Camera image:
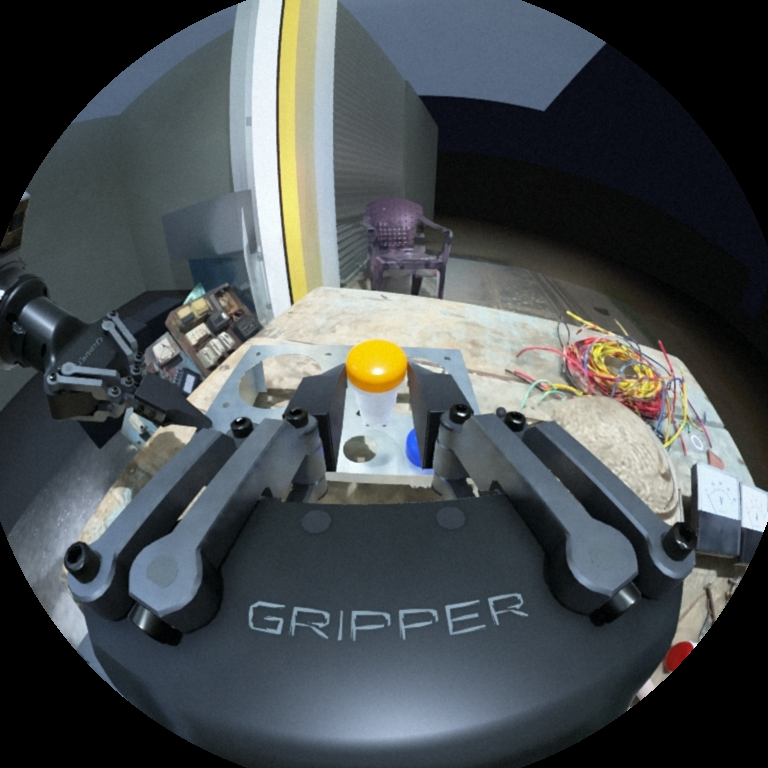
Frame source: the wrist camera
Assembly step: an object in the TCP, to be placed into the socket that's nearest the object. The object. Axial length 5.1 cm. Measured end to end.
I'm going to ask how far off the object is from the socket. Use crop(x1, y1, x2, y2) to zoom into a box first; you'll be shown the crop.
crop(250, 320, 450, 520)
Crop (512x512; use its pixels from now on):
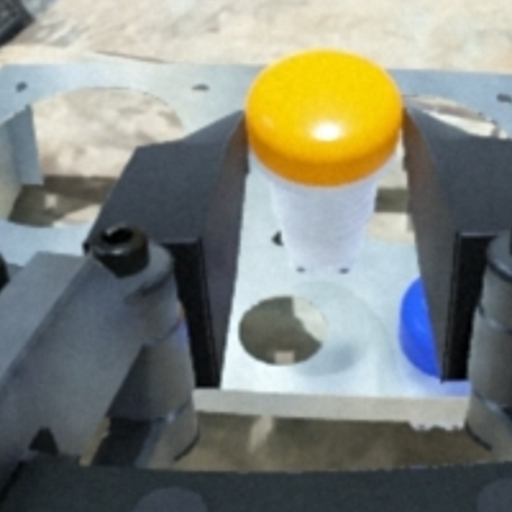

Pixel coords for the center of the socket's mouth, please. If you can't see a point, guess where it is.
x=282, y=329

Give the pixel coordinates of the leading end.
x=323, y=255

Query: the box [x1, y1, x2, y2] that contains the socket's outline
[237, 294, 327, 366]

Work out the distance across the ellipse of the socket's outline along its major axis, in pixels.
90 px

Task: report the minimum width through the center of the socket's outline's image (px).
71 px

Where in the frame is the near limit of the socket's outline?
x=282, y=366

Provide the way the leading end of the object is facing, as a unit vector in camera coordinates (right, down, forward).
[-0.02, 0.66, 0.76]

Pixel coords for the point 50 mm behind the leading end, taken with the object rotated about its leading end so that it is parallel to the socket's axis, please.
x=322, y=61

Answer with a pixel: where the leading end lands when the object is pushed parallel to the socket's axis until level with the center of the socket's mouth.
x=323, y=312

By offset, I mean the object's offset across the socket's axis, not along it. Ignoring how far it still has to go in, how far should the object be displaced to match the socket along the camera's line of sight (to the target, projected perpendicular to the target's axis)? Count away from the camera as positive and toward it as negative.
-5 mm

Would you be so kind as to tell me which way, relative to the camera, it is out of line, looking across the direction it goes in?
Away from the camera

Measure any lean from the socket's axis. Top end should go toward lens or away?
away

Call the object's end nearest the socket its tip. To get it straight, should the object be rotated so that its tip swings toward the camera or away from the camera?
Toward the camera

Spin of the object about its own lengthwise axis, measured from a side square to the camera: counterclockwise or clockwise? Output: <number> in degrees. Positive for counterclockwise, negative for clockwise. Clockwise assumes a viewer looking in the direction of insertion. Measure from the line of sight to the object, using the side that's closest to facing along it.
-2

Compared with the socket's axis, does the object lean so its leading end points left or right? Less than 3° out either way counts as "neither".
neither
